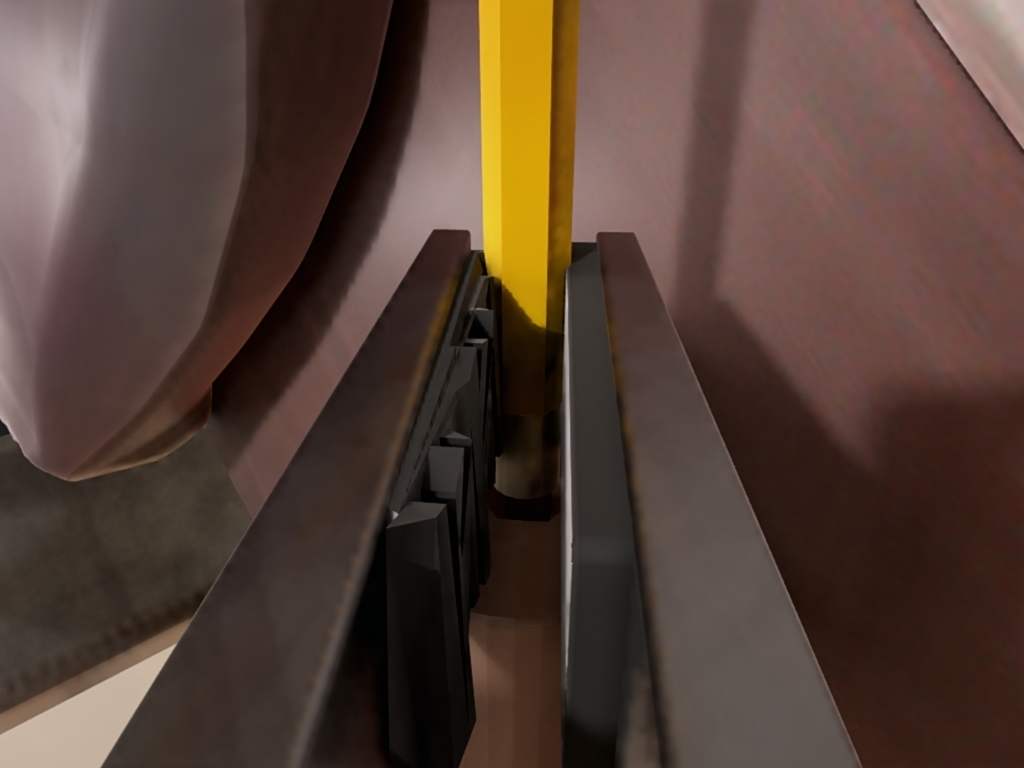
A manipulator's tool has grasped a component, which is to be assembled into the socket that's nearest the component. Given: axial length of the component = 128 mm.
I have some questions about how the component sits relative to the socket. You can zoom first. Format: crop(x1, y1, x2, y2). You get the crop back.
crop(350, 220, 690, 560)
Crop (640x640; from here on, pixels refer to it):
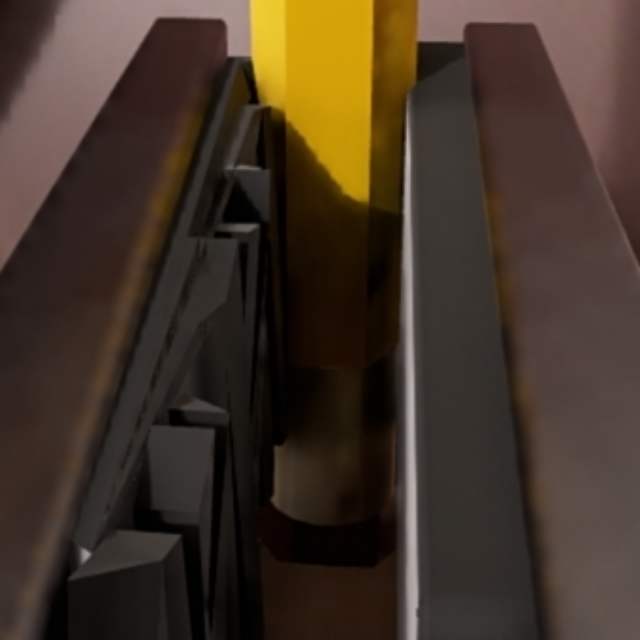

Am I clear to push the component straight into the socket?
Yes. It's lined up and straight, so slide it straight in.

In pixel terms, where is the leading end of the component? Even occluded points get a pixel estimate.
[330, 487]

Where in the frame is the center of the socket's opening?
[332, 514]

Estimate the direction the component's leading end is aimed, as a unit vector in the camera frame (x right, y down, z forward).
[0.00, 0.87, 0.49]

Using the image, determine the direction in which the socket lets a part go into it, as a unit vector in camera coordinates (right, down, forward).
[-0.01, 0.88, 0.48]

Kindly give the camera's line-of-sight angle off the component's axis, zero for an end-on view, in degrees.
54

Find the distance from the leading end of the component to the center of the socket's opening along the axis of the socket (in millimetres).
2

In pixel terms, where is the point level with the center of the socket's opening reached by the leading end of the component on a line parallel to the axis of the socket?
[329, 515]
